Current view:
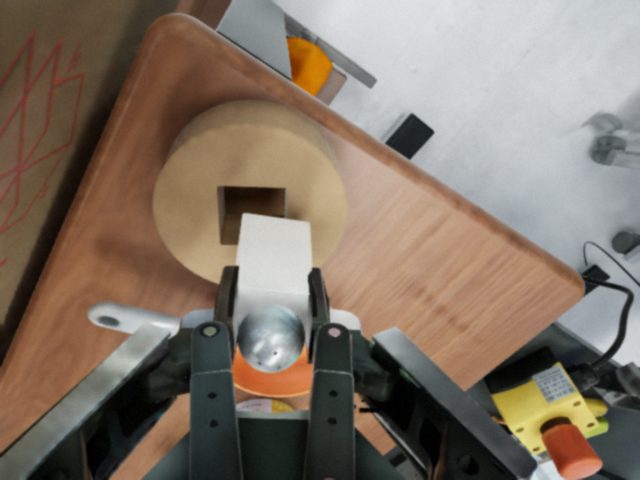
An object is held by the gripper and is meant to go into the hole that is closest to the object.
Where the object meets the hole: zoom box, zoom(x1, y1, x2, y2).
zoom(70, 90, 420, 440)
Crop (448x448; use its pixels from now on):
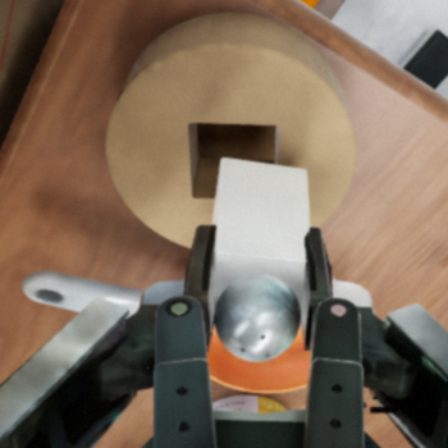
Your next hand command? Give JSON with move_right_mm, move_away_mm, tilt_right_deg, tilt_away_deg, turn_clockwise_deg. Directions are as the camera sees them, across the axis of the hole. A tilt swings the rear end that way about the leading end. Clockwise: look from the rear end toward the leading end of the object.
{"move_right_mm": -9.9, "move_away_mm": -9.2, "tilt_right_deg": 0, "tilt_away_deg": 4, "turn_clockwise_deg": -8}
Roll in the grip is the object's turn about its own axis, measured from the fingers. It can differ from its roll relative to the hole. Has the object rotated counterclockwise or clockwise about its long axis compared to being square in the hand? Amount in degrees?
Clockwise, 6.7 degrees
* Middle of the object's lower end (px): (258, 199)
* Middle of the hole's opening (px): (234, 163)
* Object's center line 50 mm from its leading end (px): (258, 279)
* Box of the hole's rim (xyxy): [187, 122, 279, 199]
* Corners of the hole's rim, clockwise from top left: (187, 122), (279, 125), (276, 199), (192, 198)
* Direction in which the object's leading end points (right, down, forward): [-0.09, -0.51, 0.86]
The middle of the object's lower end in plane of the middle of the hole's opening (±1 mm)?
No
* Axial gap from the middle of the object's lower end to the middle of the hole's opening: 0.0120 m
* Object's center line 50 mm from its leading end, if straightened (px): (258, 288)
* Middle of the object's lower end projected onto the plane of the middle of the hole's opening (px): (258, 182)
